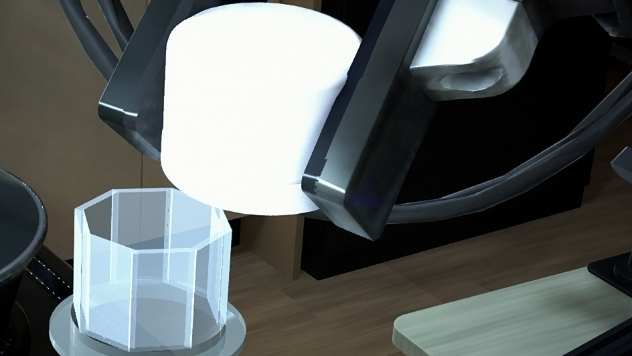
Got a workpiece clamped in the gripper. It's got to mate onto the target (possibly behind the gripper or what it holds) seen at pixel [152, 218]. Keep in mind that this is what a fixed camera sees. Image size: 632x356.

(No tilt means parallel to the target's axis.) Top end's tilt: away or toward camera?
toward
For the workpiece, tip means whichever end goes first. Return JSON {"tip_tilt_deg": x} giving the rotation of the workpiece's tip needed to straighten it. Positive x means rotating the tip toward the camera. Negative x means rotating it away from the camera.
{"tip_tilt_deg": 6}
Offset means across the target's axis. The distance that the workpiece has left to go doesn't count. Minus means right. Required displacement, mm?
17.2 mm
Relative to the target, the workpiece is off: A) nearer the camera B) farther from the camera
A
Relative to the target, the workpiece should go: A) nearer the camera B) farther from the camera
B
